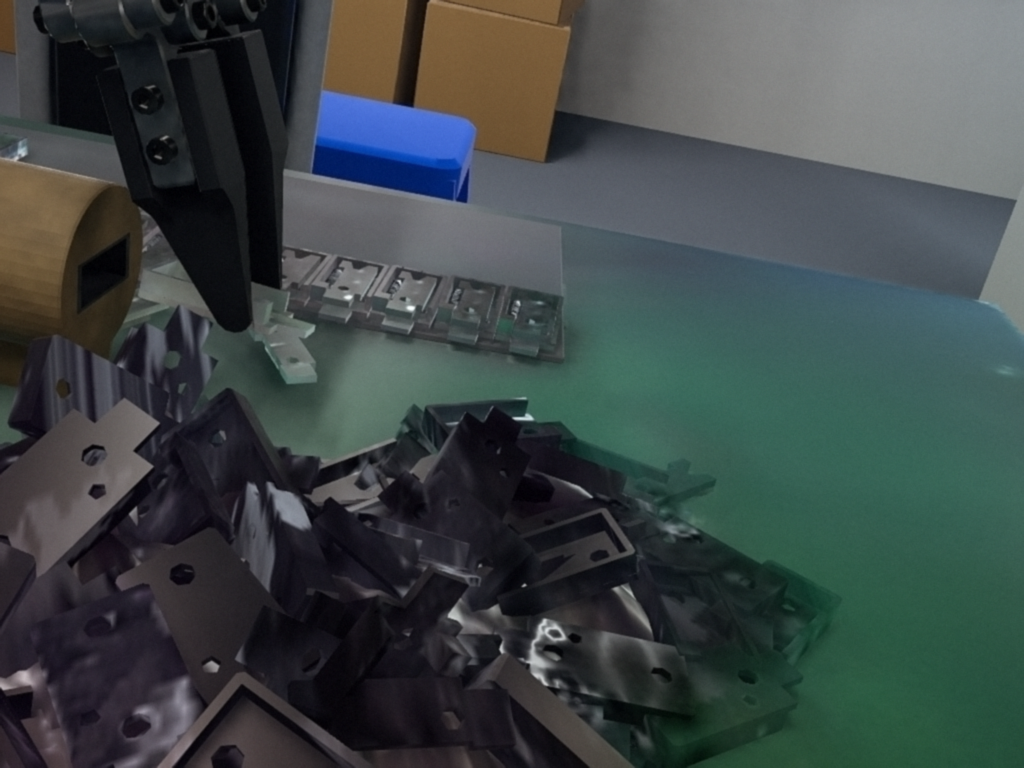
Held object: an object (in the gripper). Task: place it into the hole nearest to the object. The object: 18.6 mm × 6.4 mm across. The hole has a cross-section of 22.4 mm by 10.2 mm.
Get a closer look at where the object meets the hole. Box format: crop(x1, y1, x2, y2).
crop(0, 120, 350, 470)
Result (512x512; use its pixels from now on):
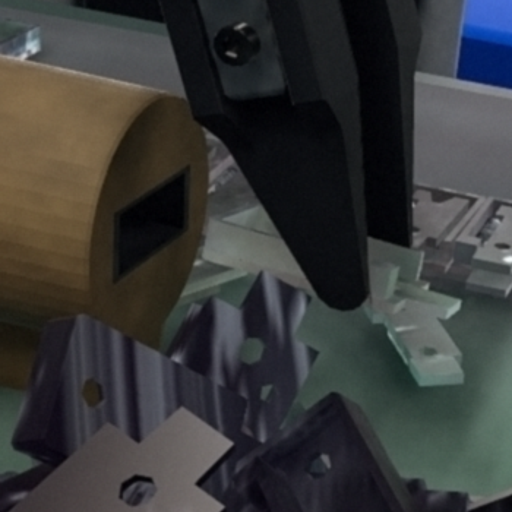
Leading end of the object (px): [227, 229]
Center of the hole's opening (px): [152, 222]
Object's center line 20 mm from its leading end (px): [348, 264]
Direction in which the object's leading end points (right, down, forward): [-0.96, -0.28, 0.02]
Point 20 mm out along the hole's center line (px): [272, 249]
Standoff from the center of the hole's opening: 14 mm
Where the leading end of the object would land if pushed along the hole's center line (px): [144, 210]

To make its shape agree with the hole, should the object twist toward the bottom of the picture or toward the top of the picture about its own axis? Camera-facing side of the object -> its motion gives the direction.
Down

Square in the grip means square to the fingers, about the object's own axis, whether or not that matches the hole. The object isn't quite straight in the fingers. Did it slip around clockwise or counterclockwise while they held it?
It slipped around clockwise, 11 degrees.

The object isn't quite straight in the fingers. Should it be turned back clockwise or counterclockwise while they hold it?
It should be turned back counterclockwise, 11 degrees.

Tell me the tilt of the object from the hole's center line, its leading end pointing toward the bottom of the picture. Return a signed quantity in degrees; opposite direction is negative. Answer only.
-3

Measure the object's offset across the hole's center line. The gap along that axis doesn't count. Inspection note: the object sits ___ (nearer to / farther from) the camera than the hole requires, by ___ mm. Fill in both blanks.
Nearer to, 4 mm

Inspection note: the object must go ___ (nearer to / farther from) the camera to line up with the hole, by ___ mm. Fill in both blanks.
Farther from, 4 mm

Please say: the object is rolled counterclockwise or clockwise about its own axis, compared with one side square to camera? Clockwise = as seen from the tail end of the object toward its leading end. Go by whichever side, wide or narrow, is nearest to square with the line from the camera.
Counterclockwise

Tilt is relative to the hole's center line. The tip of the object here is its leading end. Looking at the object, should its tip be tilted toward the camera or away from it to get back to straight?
away

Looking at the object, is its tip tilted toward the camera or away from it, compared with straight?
toward
